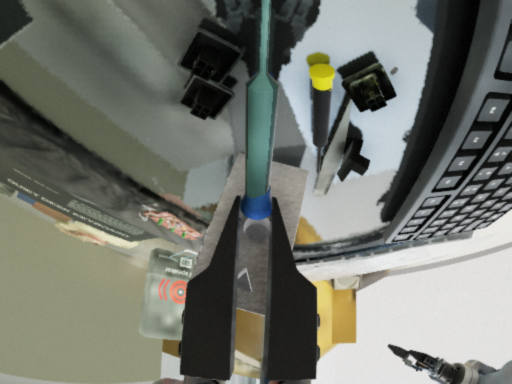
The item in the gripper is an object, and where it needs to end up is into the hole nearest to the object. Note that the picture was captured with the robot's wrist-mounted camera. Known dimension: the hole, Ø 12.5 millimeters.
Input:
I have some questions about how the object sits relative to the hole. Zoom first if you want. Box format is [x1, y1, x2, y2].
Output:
[150, 80, 340, 270]
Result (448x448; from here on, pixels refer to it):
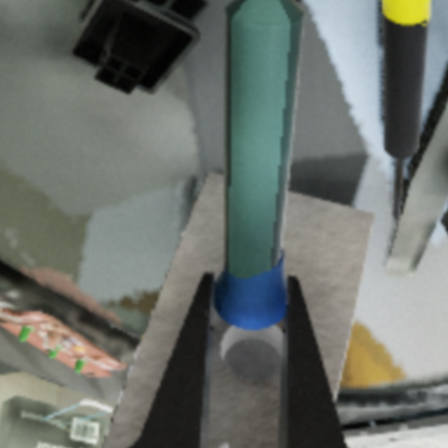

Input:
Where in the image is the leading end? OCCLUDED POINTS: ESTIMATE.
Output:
x=251, y=302

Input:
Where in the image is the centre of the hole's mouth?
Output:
x=254, y=348

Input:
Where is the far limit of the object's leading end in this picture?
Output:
x=254, y=274

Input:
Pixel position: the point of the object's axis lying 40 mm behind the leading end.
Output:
x=264, y=66

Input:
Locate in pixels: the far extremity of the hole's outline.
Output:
x=257, y=317

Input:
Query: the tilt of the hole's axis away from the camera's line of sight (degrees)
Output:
20°

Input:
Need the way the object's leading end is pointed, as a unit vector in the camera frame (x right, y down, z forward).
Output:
[-0.03, 0.67, 0.74]

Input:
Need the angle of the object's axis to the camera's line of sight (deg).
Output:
38°

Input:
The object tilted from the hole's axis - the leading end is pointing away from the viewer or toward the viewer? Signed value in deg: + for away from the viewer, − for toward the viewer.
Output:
-14

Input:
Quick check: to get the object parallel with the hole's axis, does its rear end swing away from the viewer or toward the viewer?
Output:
toward

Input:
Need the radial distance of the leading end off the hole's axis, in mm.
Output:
2 mm
